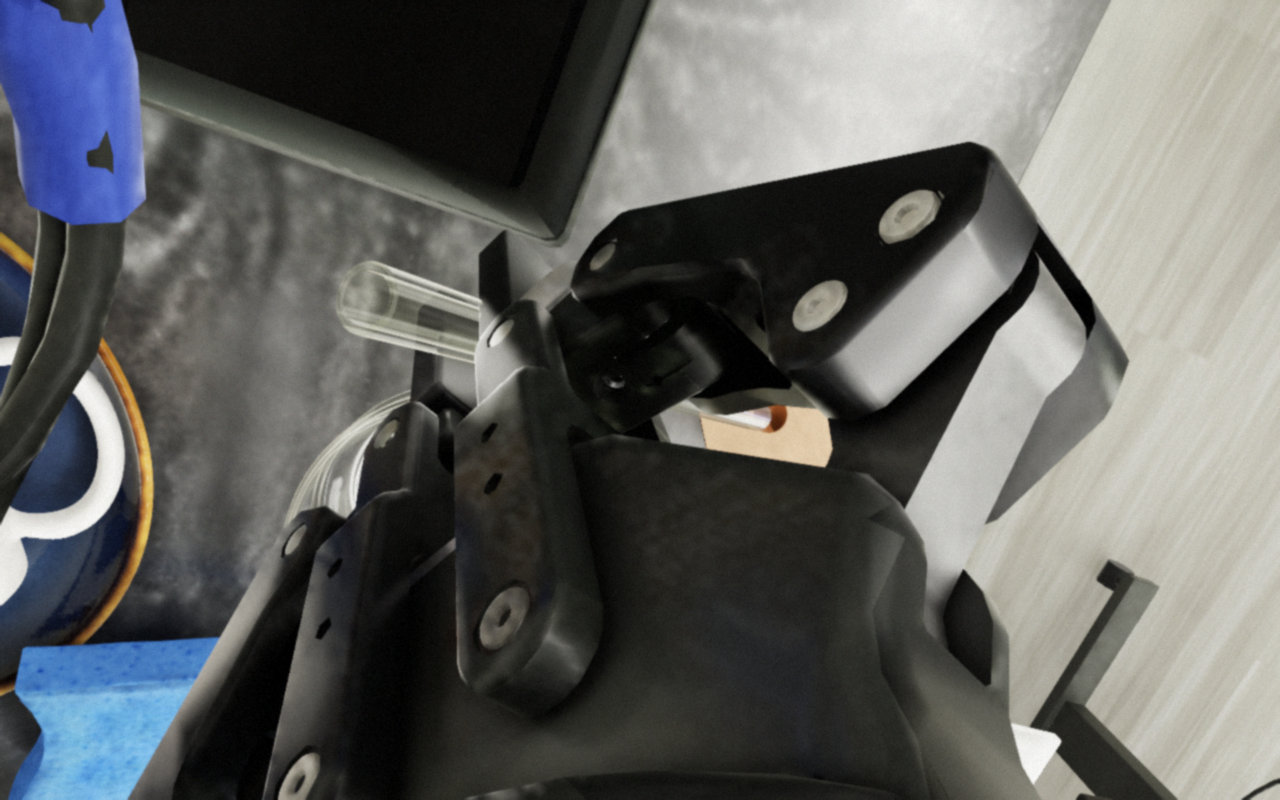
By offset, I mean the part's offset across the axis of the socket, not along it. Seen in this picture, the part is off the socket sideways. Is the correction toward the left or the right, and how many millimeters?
Toward the left, 2.7 mm

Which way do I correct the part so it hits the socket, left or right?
left

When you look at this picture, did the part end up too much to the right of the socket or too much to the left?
right

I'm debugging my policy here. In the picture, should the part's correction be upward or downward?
Upward
